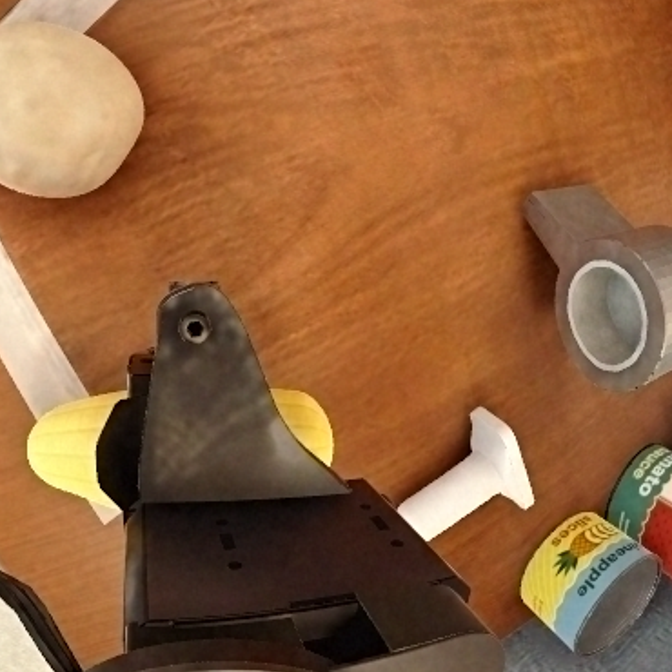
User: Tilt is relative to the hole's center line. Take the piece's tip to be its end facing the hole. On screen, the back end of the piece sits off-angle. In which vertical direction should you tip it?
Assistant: Down
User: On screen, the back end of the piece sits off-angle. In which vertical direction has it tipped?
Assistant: Up
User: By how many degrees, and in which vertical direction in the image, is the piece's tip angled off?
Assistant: 12° down
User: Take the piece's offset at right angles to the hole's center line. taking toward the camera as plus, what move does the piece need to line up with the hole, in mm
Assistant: +8 mm
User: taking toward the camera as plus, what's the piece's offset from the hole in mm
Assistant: -8 mm
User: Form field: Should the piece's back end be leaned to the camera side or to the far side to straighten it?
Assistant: The back end should be leaned 11° to the camera side.
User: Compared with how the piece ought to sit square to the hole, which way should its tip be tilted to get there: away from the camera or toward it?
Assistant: Away from the camera
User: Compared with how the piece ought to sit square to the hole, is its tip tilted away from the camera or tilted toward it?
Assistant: Toward it
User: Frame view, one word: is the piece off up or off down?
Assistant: down
